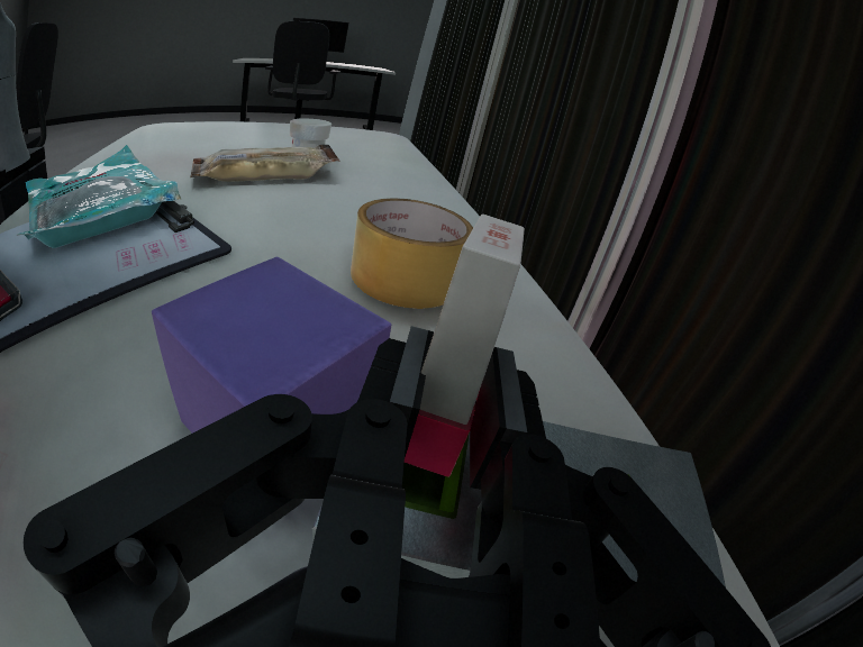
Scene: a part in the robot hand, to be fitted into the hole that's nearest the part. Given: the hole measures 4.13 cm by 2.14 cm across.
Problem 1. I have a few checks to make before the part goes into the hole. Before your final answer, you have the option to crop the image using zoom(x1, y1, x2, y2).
zoom(190, 70, 650, 530)
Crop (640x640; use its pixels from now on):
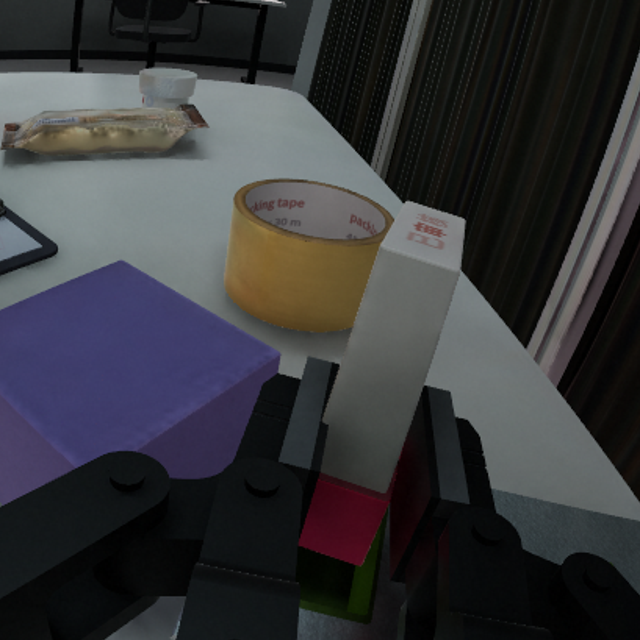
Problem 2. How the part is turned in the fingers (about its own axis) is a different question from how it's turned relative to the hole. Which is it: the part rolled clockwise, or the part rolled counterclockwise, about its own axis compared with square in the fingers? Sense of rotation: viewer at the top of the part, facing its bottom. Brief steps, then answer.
Across its bottom, its midline runs from [304, 481] to [378, 506]
Square in the fingers, that would run from [303, 485] to [378, 502]
So it's rolled about 9° clockwise
Final answer: Clockwise
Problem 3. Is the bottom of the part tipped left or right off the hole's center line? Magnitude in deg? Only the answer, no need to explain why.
1° left
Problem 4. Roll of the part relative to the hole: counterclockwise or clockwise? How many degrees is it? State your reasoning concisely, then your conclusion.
Across its bottom, its midline runs from [304, 481] to [378, 506]
Matched to the hole, that would run from [304, 483] to [378, 504]
So it's rolled about 5° clockwise
Final answer: 5° clockwise
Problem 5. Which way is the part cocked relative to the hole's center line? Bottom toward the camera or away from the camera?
Toward
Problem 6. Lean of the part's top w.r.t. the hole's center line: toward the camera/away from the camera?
Away
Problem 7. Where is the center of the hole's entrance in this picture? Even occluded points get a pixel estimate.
[336, 534]
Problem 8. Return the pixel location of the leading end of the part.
[341, 494]
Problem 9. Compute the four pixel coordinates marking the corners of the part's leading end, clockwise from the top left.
[325, 434], [391, 457], [361, 567], [279, 539]
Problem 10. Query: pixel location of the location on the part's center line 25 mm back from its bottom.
[371, 407]
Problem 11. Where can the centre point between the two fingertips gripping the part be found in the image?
[365, 428]
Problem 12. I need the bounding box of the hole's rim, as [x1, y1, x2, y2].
[273, 465, 387, 616]
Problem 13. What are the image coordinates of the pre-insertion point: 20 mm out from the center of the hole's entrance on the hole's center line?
[354, 481]
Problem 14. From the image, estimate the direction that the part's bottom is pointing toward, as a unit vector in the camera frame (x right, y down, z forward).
[-0.23, 0.83, 0.50]
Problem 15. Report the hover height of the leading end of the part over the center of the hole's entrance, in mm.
15.0
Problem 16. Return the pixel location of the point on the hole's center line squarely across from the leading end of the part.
[349, 495]
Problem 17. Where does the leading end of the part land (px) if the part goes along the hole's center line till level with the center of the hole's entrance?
[328, 533]
